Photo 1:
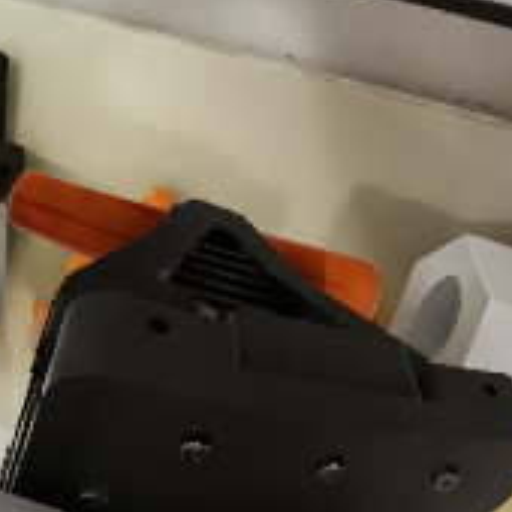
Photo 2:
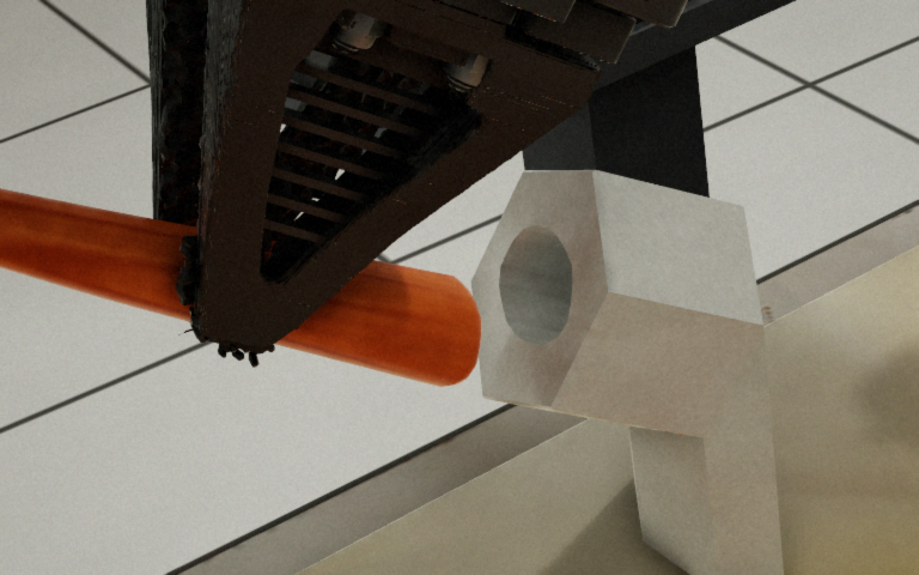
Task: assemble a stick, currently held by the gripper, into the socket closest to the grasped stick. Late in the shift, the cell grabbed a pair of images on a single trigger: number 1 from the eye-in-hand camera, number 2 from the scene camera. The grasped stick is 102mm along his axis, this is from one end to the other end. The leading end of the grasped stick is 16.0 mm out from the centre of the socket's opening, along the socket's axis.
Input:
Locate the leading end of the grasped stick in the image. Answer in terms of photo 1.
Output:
[363, 307]
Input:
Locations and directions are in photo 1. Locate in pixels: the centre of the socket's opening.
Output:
[431, 323]
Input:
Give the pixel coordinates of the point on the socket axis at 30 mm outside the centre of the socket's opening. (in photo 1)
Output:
[335, 298]
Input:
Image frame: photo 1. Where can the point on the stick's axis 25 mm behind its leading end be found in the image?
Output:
[284, 285]
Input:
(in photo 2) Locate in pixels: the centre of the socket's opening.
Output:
[536, 286]
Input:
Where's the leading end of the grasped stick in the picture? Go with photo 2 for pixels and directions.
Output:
[460, 334]
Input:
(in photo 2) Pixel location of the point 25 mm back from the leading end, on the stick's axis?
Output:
[345, 308]
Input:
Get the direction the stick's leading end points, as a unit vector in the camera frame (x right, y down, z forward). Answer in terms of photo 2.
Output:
[0.85, 0.21, 0.48]
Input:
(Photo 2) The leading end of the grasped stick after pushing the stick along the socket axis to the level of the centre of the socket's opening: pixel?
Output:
[531, 349]
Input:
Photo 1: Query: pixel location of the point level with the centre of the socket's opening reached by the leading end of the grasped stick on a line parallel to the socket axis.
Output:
[410, 319]
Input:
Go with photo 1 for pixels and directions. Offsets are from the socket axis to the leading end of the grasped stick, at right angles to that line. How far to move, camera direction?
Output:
12.5 mm toward the camera.
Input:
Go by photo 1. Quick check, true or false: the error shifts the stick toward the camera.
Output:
False
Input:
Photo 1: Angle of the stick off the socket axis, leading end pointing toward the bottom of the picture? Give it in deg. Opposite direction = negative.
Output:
-0.5
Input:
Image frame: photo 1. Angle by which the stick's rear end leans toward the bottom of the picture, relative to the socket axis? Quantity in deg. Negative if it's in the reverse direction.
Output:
0.5
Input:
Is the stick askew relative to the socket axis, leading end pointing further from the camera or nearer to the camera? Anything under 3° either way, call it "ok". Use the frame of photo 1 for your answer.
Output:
ok
